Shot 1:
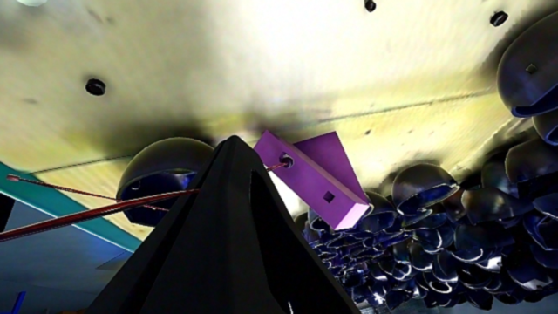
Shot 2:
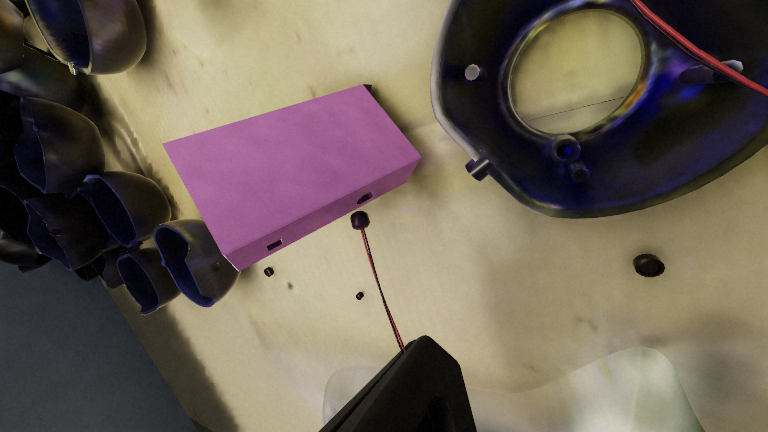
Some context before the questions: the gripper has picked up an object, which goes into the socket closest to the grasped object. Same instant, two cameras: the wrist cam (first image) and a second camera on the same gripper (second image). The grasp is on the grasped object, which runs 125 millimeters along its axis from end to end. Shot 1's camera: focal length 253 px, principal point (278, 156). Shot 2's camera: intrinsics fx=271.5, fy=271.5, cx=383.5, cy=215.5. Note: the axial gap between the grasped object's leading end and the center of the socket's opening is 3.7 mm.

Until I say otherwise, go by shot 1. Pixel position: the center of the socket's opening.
(283, 158)

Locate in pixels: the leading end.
(288, 161)

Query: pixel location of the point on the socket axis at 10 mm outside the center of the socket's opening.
(275, 154)

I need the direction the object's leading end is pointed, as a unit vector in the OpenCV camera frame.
[0.28, -0.05, 0.96]

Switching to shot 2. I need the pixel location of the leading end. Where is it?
(358, 213)

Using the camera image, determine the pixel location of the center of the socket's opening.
(365, 197)

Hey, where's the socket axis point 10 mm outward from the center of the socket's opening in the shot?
(382, 219)

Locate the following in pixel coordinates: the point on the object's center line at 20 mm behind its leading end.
(375, 267)

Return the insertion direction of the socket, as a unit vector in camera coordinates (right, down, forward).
[-0.57, -0.79, 0.21]

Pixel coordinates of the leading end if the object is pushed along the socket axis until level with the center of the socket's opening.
(352, 205)

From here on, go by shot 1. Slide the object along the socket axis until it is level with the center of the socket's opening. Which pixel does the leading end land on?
(291, 162)

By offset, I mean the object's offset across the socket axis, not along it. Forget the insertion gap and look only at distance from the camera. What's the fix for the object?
Move it away from the camera.

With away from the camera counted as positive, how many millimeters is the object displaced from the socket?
-6 mm

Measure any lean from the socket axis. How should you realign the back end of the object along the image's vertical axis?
Tilt it up

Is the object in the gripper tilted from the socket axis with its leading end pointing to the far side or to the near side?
far side

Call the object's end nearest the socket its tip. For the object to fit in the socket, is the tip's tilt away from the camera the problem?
Yes

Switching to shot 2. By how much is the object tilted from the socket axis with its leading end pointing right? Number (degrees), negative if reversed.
+15

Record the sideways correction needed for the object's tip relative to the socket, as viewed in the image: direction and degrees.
Left, 15°
